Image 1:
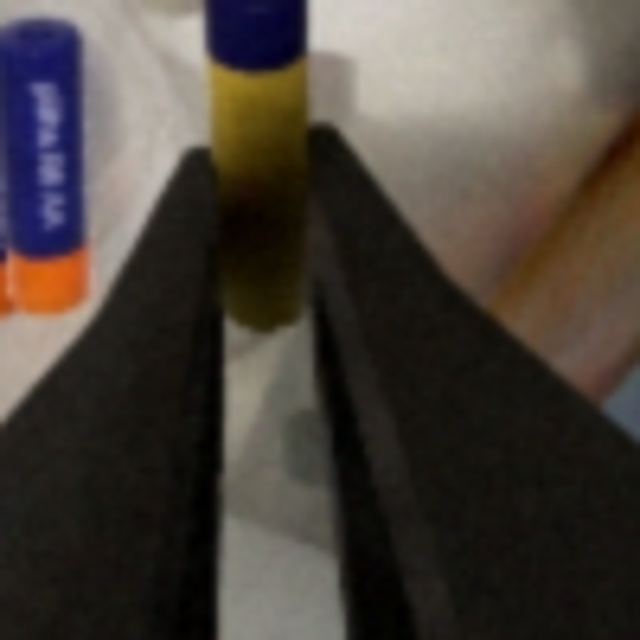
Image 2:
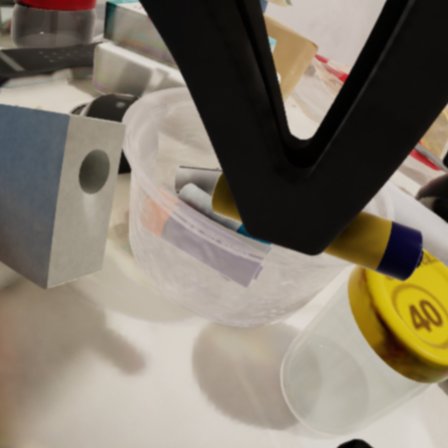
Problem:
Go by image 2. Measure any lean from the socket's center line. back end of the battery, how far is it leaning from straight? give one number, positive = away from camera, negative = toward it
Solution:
+2°

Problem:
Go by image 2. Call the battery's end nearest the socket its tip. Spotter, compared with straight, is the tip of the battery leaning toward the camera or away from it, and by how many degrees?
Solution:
Toward the camera, 2°

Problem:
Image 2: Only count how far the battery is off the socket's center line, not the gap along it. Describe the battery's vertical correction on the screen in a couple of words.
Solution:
Move it down

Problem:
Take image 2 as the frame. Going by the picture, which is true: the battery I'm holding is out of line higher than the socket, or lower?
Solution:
higher

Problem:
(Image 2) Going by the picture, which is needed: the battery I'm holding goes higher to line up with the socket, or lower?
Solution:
lower

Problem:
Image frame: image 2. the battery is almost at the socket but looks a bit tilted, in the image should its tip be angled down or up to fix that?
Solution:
its tip should be angled down.

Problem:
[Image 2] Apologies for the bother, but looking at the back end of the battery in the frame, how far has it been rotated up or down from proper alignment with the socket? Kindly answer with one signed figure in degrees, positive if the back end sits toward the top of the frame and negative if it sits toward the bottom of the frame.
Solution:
-3°

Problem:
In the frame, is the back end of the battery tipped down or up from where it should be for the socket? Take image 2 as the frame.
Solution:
down

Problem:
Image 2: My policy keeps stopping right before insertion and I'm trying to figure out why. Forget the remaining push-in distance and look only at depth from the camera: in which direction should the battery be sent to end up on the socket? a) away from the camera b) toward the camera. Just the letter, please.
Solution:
b
